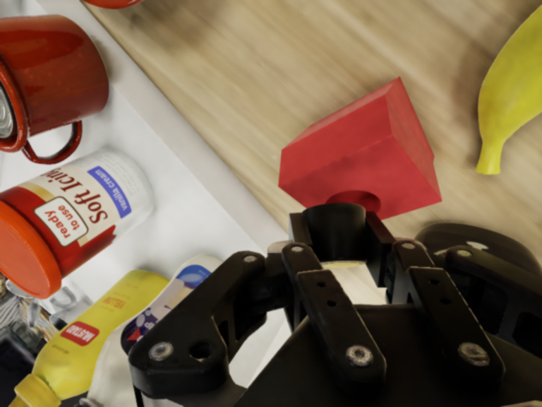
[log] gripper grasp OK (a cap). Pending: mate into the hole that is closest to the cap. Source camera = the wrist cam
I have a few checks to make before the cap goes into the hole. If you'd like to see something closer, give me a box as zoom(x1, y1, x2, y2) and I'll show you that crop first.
zoom(200, 30, 500, 330)
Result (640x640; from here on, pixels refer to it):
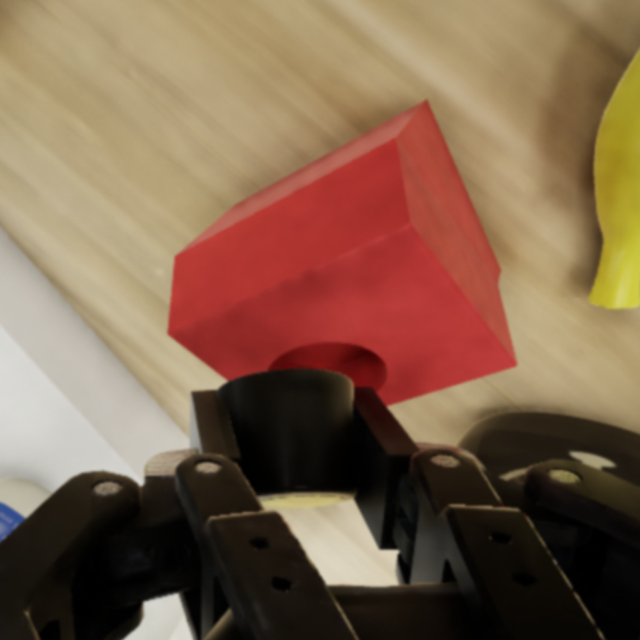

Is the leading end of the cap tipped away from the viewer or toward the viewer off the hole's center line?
toward

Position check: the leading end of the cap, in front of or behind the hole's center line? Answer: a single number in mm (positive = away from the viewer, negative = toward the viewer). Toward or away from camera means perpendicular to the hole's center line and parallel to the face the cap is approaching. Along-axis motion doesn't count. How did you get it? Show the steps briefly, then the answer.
Leading end at (283, 389), hole at (325, 377)
Gap along the axis ≈ 27.1 mm
Pushed straight in, it lands at (281, 301)
Its miss has a component of 77.8 px toward the viewer
Scale that way ≈ 2.16 px/mm
Offset = 77.8 / 2.16 = 36.0 mm
=> -36.0

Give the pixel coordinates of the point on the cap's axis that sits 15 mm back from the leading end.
(288, 452)

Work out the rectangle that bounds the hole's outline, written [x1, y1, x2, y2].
[266, 342, 387, 408]

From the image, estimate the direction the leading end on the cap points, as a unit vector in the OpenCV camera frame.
[-0.03, -0.95, 0.32]
